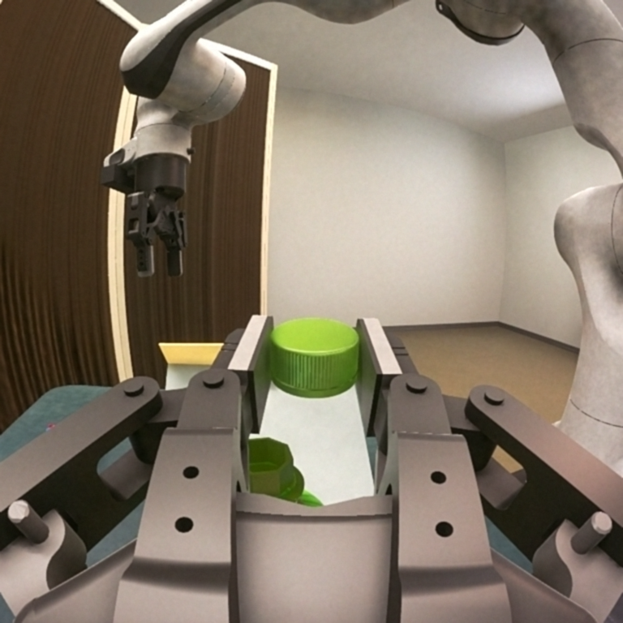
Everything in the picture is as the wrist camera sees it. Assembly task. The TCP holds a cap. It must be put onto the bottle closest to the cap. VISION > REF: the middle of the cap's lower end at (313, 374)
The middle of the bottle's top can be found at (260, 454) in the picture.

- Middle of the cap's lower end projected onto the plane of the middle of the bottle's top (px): (310, 448)
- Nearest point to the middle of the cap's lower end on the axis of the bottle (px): (257, 378)
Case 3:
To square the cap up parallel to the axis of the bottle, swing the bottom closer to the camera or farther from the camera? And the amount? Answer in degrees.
8° closer
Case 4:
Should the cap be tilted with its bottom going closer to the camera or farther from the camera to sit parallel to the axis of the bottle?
Closer
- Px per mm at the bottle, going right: 2.6
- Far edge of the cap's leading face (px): (310, 354)
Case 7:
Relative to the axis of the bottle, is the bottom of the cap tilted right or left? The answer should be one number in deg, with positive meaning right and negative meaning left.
1
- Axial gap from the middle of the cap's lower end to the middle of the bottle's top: 32 mm
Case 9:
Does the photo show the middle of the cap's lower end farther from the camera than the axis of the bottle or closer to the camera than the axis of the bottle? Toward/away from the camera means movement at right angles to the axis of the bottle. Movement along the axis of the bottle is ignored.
Farther
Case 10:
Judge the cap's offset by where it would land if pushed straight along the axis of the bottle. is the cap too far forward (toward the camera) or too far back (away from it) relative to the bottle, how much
too far back, 4 mm
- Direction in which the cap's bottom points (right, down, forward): [-0.02, 0.94, 0.33]
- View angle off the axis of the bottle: 53°
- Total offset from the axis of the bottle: 20 mm
